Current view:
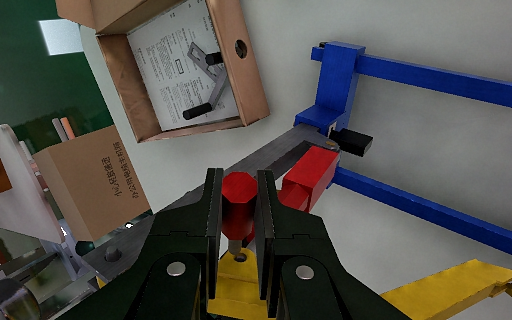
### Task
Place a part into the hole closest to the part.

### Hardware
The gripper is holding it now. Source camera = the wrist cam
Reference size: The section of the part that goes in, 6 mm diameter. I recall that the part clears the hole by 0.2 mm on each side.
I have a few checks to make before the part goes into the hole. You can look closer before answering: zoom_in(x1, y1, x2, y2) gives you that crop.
zoom_in(150, 170, 280, 300)
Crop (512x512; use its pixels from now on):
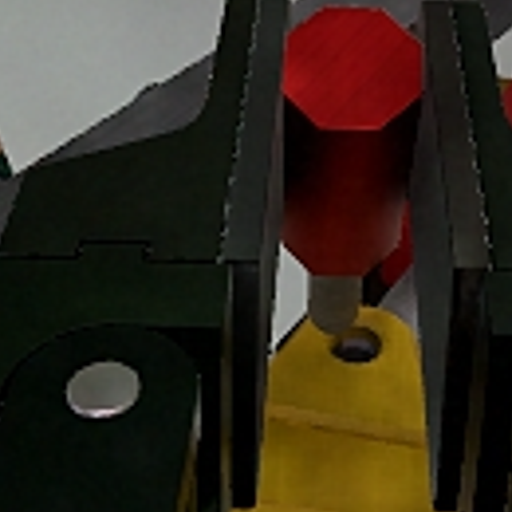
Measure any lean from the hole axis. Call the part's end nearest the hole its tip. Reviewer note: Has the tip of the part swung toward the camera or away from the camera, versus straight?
The tip has swung 25° away from the camera.
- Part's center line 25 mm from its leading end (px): (339, 225)
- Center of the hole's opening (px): (356, 341)
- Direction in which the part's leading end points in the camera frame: [-0.08, 0.59, 0.80]
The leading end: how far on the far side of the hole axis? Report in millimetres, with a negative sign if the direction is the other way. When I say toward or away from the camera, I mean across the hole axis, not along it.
-7
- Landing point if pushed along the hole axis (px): (327, 385)
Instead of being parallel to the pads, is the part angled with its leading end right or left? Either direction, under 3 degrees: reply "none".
none
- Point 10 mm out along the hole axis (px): (361, 281)
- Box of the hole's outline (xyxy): [330, 322, 382, 360]
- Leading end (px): (332, 316)
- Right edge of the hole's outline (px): (382, 343)
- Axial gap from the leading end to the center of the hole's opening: 11 mm
